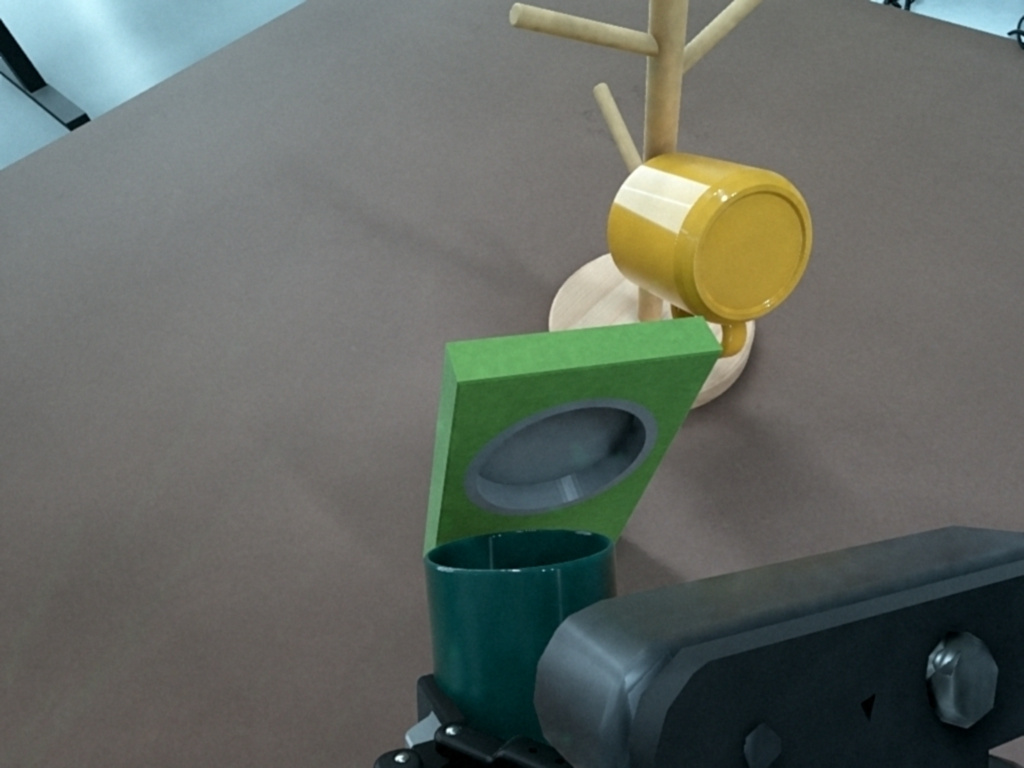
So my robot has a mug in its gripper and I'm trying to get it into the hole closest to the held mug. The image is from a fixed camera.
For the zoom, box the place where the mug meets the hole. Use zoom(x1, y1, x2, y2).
zoom(270, 268, 770, 768)
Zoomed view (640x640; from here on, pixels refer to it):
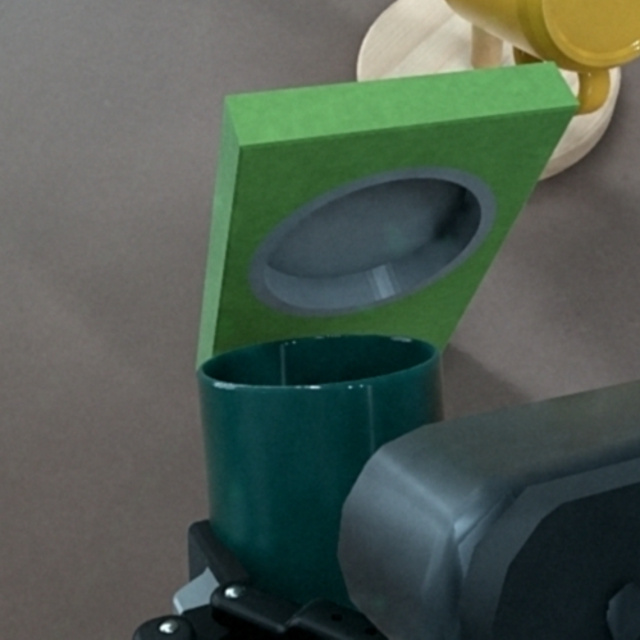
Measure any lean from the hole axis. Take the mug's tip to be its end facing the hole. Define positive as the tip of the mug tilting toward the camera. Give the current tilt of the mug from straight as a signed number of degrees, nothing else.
35
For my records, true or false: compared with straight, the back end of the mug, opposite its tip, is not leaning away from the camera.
False
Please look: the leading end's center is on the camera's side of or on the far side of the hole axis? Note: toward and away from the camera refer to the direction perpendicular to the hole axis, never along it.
Camera's side
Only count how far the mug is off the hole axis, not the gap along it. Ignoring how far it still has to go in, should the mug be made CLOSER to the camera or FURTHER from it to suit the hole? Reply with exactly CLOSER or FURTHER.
FURTHER
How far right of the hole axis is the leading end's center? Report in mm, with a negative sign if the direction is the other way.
-28
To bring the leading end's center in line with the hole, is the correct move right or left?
Right
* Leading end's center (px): (318, 357)
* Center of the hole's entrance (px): (374, 248)
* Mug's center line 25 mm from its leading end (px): (325, 441)
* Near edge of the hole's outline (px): (358, 189)
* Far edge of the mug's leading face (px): (335, 334)
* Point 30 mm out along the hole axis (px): (404, 327)
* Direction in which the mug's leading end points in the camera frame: [-0.08, -1.00, 0.03]
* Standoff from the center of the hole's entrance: 37 mm
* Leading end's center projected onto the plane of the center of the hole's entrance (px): (286, 252)
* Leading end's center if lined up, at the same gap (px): (411, 348)
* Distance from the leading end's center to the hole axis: 33 mm
